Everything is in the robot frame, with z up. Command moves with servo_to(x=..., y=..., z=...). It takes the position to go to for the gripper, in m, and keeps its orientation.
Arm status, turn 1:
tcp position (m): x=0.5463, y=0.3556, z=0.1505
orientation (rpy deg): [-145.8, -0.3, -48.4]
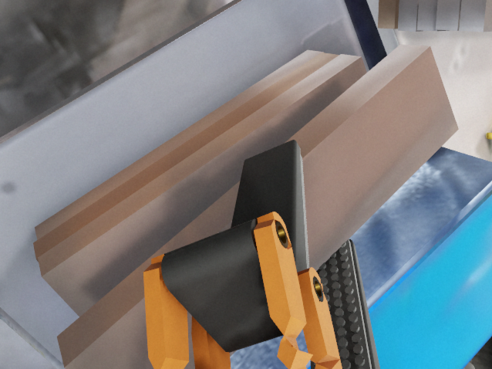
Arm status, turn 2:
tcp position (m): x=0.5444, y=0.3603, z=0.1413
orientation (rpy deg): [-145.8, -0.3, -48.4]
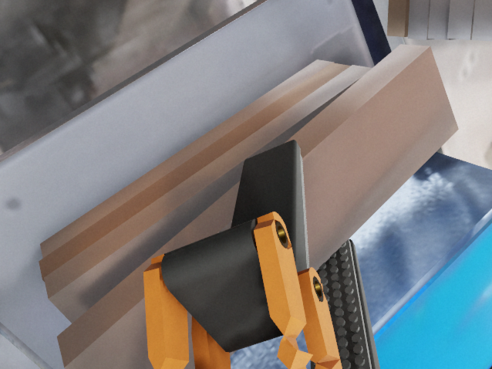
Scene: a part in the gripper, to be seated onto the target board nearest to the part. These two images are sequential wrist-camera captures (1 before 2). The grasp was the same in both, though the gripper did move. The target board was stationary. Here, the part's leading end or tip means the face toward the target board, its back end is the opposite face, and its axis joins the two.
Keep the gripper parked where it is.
servo_to(x=0.5444, y=0.3603, z=0.1413)
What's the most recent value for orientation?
[-145.8, -0.3, -48.4]
